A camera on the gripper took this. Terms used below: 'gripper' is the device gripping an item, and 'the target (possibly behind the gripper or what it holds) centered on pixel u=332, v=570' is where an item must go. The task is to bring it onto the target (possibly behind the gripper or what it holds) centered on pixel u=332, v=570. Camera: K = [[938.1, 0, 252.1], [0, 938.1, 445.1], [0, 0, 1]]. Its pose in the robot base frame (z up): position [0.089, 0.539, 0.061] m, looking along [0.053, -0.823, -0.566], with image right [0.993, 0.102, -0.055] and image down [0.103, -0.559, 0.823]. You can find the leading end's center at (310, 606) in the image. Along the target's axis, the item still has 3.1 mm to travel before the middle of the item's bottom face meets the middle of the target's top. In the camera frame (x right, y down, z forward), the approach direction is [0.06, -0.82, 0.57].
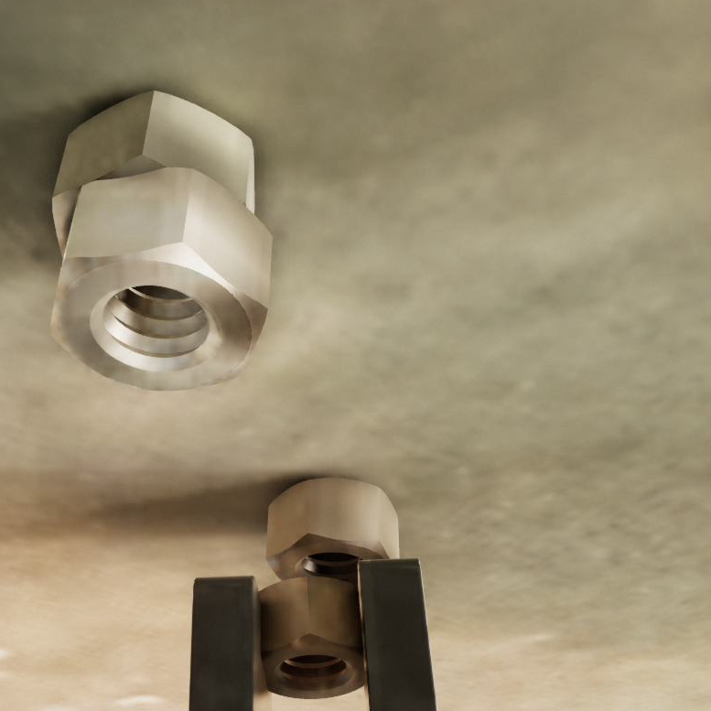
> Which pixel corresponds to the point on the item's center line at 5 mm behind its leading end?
(312, 643)
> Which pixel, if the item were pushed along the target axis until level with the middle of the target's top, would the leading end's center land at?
(310, 583)
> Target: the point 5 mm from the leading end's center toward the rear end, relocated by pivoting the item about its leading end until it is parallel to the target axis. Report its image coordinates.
(309, 645)
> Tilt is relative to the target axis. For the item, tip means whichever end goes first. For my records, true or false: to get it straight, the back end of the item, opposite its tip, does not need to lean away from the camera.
False
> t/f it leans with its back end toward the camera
true
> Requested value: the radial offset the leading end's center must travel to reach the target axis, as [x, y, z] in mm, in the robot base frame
[2.1, 3.8, 0.0]
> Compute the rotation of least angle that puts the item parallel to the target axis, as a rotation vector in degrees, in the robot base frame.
[6, -3, 0]
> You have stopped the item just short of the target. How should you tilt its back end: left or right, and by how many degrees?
Left, 3°
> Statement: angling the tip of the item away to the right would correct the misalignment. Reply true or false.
true
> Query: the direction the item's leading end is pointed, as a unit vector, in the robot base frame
[-0.05, -0.10, -0.99]
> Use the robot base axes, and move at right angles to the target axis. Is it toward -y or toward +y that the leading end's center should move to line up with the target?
+y
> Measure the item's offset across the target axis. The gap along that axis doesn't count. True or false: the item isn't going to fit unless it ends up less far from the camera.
True
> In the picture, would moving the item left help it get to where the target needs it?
No
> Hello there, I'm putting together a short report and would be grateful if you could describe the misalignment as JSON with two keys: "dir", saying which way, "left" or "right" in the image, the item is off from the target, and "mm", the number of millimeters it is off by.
{"dir": "left", "mm": 2.6}
